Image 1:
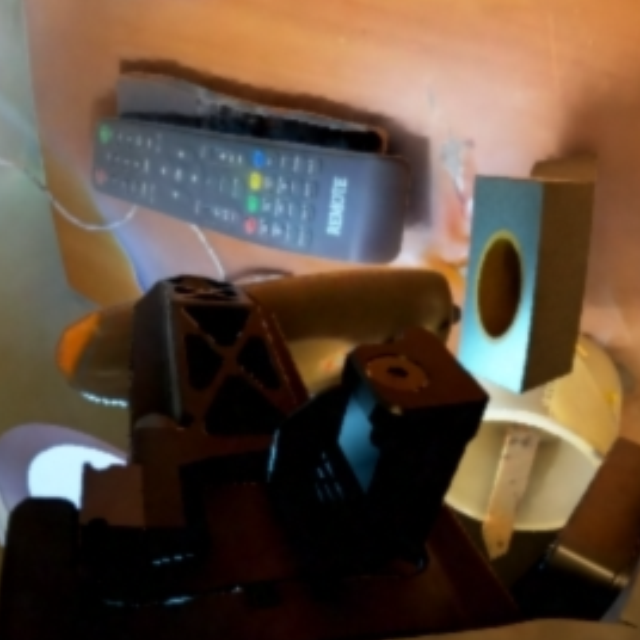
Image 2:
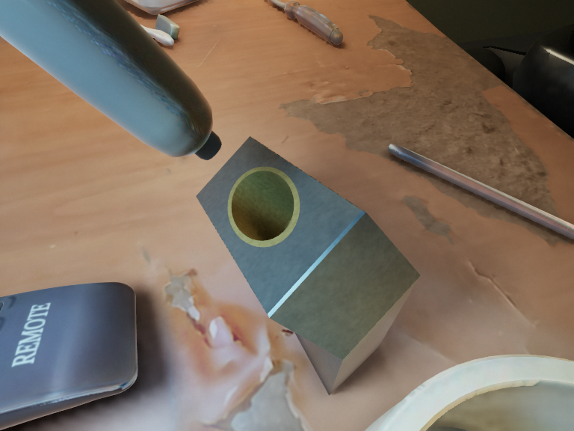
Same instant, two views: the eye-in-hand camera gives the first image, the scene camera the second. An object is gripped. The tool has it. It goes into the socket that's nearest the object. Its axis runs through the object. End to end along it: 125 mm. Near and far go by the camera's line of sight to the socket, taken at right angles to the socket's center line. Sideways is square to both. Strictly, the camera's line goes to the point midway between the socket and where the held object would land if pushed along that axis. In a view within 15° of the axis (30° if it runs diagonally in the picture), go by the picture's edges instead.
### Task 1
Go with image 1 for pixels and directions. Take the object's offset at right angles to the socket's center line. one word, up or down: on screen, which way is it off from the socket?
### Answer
down
